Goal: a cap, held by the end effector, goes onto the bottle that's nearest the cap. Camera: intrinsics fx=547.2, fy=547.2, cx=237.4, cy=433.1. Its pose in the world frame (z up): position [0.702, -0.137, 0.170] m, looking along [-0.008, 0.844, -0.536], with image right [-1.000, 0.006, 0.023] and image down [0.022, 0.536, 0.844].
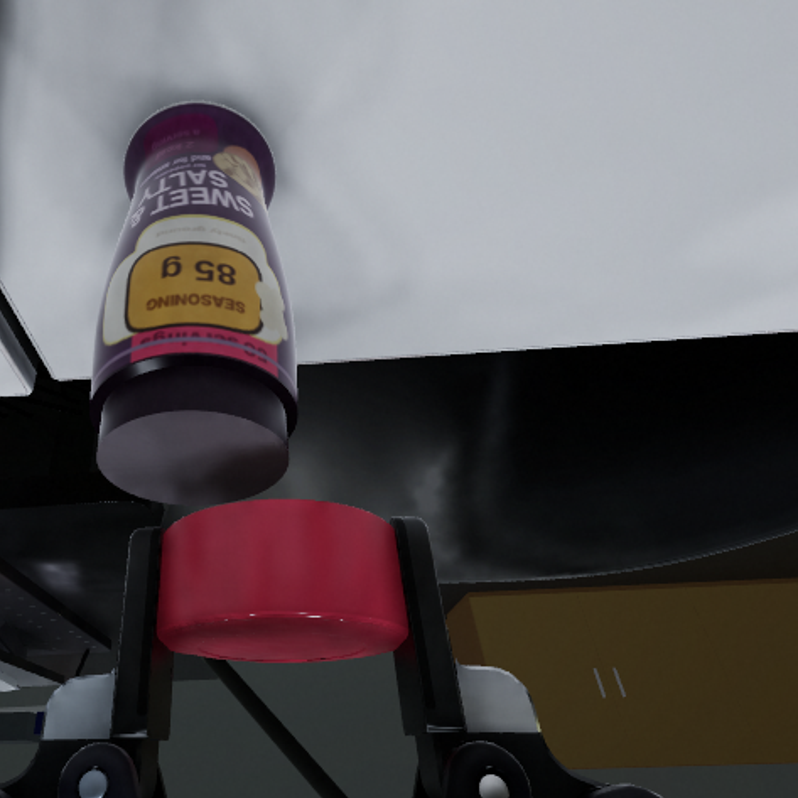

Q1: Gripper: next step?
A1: Shift the cap 17.9 mm to the left and 6.3 mm toward the viewer. Then guide it straight on.
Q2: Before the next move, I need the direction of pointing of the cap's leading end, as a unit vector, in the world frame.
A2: [-0.03, -0.03, -1.00]
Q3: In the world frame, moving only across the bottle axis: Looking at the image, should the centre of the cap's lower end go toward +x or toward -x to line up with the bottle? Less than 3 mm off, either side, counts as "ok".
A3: +x
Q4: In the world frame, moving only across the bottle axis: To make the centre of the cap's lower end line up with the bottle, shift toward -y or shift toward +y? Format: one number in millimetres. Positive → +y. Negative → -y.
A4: -6.3
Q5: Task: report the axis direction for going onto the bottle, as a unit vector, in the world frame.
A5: [0.00, 0.00, -1.00]
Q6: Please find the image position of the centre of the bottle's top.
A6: [194, 465]
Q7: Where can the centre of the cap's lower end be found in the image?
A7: [278, 544]
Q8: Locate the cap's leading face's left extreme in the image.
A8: [162, 544]
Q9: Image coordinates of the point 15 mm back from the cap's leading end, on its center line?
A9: [280, 616]
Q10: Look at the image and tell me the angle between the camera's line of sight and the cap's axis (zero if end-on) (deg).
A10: 71
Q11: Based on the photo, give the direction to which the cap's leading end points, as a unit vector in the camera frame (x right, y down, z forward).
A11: [0.01, -0.86, 0.51]
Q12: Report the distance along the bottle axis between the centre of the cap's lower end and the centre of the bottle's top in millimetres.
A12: 16.5 mm
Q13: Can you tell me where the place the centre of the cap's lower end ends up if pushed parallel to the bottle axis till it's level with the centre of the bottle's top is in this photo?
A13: [273, 476]
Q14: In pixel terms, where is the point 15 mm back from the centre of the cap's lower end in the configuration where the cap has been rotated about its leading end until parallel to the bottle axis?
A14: [282, 616]
